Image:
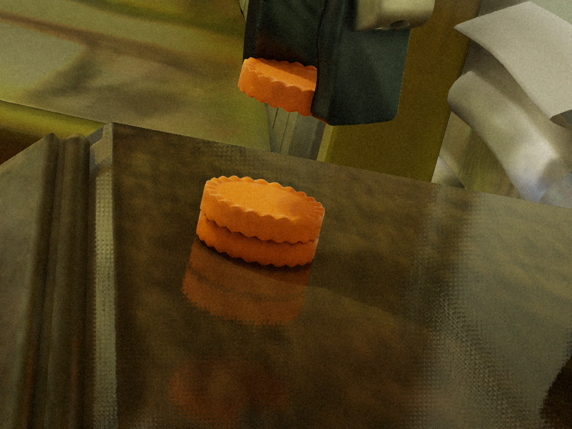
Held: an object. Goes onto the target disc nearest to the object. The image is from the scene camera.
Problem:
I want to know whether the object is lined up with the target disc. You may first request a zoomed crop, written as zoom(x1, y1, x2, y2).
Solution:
zoom(130, 10, 370, 250)
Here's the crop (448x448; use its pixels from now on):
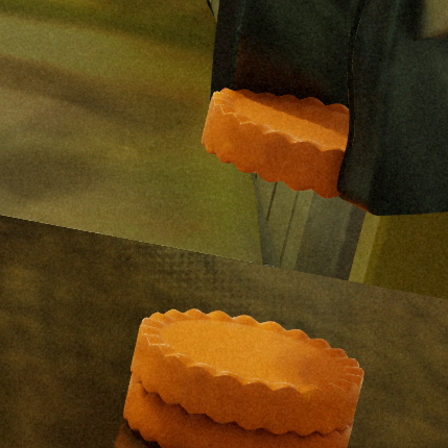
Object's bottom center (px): (312, 169)
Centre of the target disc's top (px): (252, 347)
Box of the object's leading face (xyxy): [200, 133, 423, 207]
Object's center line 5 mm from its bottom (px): (321, 135)
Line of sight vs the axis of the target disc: 74.0°
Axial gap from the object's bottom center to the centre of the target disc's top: 25 mm
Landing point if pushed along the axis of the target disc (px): (272, 340)
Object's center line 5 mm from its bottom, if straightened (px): (320, 135)

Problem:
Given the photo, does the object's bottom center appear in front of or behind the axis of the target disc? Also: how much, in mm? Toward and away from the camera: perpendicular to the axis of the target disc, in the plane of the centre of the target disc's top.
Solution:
6 mm behind

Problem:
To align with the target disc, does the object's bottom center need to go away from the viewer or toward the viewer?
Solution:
Toward

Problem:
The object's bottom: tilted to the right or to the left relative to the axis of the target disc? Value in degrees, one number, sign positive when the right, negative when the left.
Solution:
-1.1

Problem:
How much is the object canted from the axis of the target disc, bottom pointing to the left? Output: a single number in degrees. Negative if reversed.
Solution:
1.1
